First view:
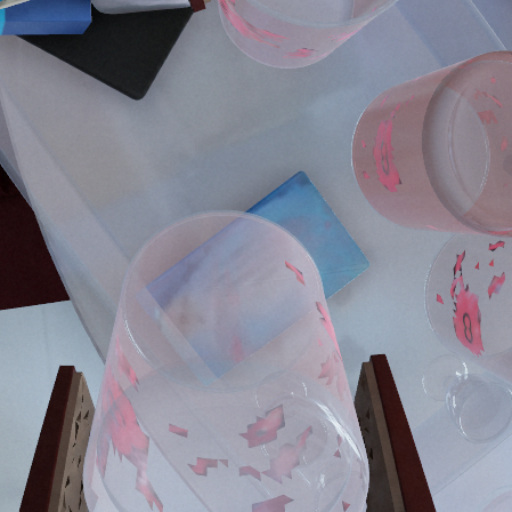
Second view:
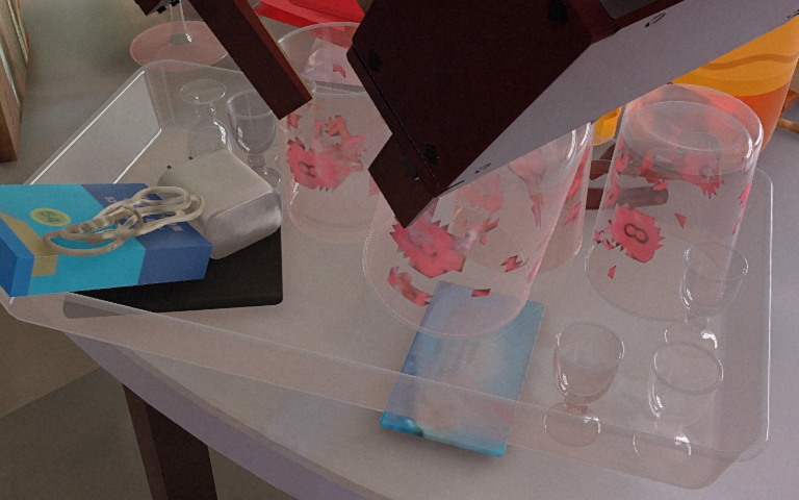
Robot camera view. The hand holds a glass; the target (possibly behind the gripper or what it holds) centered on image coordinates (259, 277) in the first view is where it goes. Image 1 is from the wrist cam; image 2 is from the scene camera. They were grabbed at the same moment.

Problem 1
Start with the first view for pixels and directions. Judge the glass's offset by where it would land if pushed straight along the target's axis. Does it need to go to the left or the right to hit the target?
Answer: right

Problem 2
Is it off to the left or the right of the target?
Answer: left

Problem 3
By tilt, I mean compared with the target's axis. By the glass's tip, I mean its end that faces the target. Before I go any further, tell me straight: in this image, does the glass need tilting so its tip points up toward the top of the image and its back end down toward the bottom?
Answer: No

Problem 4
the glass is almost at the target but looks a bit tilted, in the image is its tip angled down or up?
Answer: its tip is angled up.
